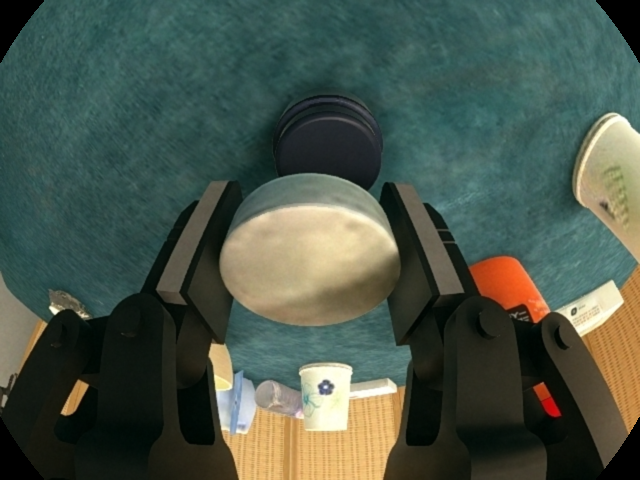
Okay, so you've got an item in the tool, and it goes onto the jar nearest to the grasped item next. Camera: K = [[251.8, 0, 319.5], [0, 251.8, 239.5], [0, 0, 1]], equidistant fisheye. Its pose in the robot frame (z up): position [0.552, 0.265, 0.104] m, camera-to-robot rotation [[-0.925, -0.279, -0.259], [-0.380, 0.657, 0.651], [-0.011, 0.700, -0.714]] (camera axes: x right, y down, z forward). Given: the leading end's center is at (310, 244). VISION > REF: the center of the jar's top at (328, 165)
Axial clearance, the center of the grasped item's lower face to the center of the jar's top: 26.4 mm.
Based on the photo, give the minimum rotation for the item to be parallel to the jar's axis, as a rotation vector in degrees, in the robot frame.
[-3, 0, 0]

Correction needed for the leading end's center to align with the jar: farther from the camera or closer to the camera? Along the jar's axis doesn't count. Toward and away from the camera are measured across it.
Closer

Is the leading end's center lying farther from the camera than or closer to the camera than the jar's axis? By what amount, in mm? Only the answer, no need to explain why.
Farther, 8.1 mm

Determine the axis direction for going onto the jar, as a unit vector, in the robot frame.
[0.00, 0.00, -1.00]

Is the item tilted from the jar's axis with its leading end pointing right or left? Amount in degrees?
Left, 1.5 deg

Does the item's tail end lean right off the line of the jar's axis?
Yes

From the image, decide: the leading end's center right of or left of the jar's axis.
Left

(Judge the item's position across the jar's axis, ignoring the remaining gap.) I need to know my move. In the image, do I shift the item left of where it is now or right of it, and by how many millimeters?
Right of it, 4.7 mm

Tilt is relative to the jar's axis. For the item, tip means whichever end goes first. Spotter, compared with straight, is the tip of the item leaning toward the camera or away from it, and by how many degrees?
Away from the camera, 2.6°

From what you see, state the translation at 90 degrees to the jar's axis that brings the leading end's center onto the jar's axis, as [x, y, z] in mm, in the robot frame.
[-1.4, -9.3, 0.0]

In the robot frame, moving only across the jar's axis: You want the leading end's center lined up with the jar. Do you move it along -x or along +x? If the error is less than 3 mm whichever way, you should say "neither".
neither

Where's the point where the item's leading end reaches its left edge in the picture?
(233, 244)

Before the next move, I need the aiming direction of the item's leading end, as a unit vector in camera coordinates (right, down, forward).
[-0.02, -0.67, 0.74]

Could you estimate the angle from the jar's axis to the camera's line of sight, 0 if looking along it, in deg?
27.6 deg

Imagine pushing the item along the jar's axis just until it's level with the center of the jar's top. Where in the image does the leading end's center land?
(313, 187)

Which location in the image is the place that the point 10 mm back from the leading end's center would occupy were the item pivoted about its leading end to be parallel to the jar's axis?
(308, 275)
